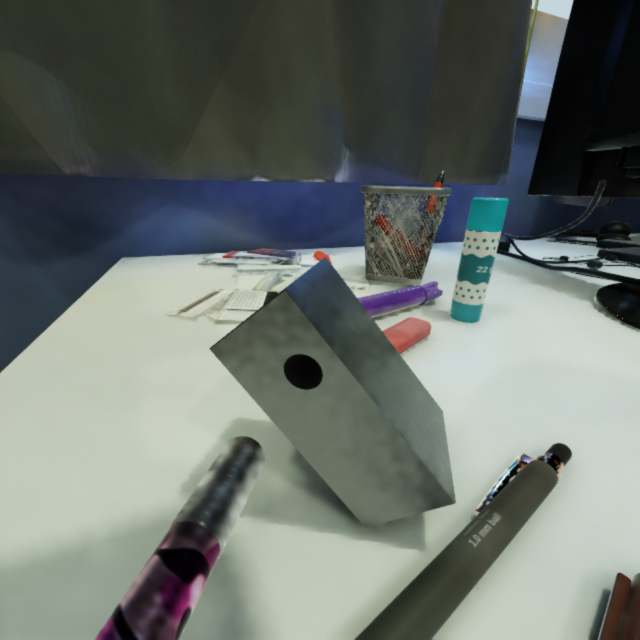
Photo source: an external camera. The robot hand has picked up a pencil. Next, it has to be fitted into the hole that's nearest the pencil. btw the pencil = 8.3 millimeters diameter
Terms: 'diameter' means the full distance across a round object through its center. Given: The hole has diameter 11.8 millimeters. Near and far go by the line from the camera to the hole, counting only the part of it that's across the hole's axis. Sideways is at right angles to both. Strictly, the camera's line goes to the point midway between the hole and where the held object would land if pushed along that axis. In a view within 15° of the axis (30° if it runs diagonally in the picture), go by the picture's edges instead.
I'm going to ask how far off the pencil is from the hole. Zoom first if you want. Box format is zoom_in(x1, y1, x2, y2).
zoom_in(60, 250, 450, 640)
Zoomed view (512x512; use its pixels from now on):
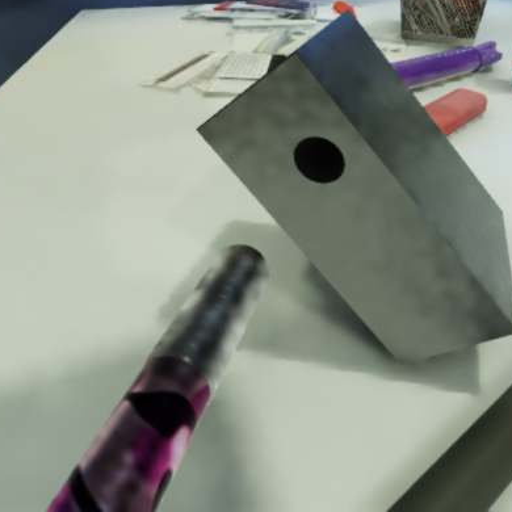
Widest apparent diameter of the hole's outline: 54 px
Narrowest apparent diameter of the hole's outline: 43 px
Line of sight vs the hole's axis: 37°
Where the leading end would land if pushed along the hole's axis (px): [314, 153]

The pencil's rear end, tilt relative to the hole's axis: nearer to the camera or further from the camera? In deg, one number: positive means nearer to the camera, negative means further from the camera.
8
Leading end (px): [244, 264]
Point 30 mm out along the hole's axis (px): [258, 262]
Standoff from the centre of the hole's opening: 3.25 cm
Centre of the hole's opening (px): [318, 160]
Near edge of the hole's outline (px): [330, 141]

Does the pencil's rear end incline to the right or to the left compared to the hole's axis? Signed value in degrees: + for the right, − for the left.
2

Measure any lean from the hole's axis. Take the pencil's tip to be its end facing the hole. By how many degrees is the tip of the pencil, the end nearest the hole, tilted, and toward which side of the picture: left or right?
2° to the left
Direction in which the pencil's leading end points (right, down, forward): [0.17, -0.28, 0.94]
